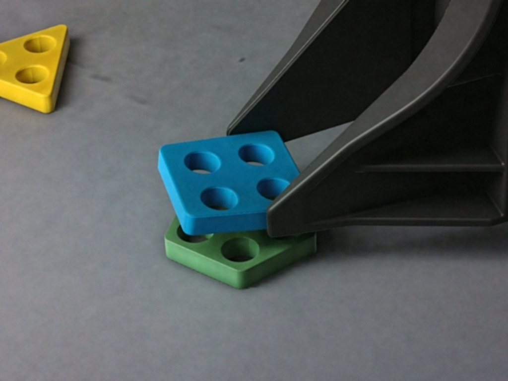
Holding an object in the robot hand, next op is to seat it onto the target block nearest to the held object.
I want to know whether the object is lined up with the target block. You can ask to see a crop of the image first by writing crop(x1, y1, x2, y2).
crop(100, 70, 380, 350)
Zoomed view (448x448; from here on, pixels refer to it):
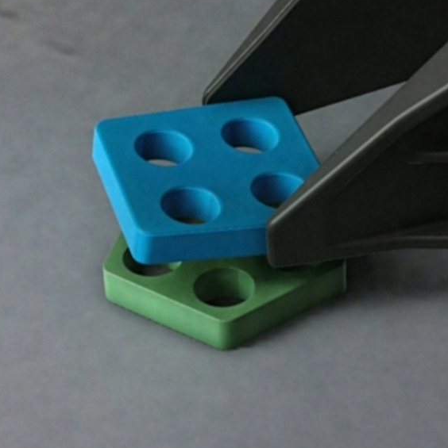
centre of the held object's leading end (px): [212, 197]
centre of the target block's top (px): [224, 240]
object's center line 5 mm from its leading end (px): [214, 179]
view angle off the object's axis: 51°
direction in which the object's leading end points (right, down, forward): [-0.11, 0.77, 0.63]

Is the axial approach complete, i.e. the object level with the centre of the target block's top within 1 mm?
no
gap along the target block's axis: 11 mm
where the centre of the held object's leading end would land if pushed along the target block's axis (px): [214, 237]
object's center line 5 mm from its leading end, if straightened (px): [211, 179]

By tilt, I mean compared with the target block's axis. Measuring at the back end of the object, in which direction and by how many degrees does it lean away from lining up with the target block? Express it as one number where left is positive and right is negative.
-8°

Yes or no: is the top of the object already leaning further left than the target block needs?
no

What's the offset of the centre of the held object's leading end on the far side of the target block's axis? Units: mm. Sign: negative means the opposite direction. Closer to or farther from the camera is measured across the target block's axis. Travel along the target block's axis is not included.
1

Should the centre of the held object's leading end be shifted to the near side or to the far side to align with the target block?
near side

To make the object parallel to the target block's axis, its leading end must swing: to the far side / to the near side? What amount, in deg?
1° to the near side

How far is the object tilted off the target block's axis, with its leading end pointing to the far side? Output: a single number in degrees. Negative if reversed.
1

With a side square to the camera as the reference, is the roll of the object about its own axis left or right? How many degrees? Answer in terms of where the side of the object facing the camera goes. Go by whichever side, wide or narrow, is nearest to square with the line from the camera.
22° right

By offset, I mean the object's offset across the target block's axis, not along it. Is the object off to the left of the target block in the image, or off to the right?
It's off to the left.

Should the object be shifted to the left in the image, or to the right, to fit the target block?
It should be shifted to the right.
